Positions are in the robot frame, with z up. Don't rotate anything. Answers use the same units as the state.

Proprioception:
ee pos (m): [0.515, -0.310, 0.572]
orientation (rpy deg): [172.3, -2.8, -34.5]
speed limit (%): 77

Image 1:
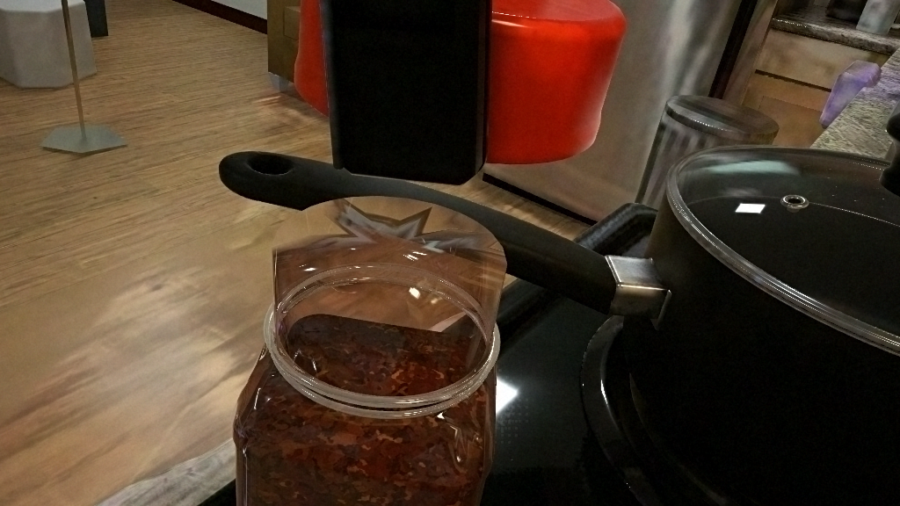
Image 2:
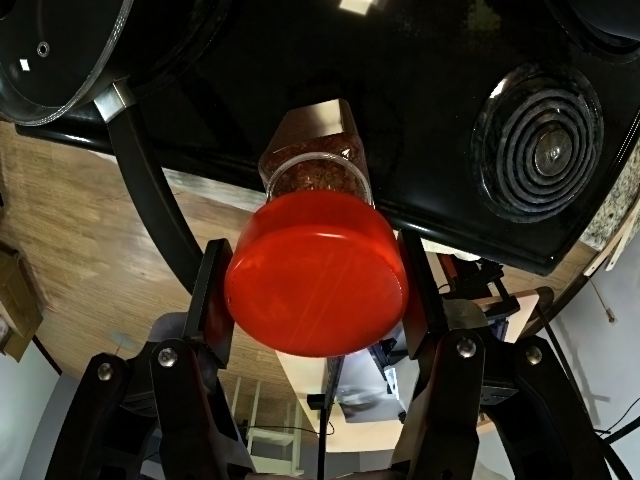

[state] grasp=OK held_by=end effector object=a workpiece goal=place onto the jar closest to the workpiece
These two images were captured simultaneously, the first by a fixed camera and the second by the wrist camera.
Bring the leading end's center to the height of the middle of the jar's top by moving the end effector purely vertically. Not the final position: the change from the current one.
[0.000, 0.000, -0.035]
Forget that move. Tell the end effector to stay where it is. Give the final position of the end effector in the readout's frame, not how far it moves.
[0.515, -0.310, 0.572]
